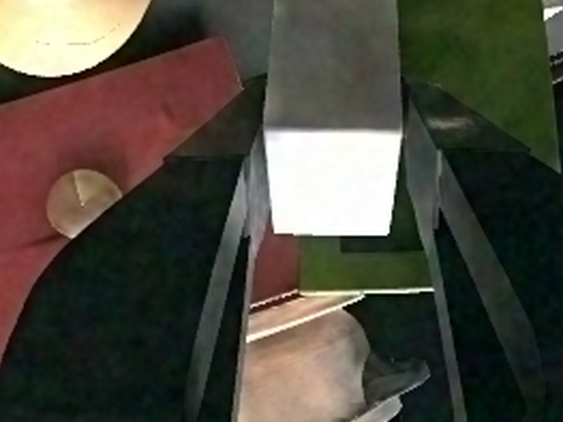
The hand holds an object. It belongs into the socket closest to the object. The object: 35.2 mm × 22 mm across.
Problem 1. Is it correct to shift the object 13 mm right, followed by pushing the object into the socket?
Not yet. Swing the object's rear end 21° toward the bottom of the picture, pivoting on its leading end. Turn it 2° counterclockwise, as seen from its rear end. Then make that move, and push it straight in.
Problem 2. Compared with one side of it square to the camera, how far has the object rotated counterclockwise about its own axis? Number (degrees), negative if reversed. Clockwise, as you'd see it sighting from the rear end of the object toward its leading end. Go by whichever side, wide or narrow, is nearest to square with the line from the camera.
-1
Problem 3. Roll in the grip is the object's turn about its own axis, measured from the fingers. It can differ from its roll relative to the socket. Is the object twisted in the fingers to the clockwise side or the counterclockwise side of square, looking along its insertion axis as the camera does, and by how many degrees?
the clockwise side, 2 degrees
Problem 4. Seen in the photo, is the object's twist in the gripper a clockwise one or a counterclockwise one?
It's a clockwise twist.
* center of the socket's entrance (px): [392, 167]
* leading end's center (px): [333, 157]
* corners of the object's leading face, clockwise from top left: [285, 85], [385, 86], [388, 237], [273, 235]
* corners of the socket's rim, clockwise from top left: [336, 87], [443, 84], [451, 249], [337, 253]
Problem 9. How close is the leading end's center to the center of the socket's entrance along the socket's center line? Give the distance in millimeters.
Hard to tell from nearly end-on: about 7 to 26 mm. A side view would settle it.
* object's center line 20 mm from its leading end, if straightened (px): [336, 138]
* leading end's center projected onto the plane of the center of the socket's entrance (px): [331, 171]
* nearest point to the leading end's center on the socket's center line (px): [400, 154]
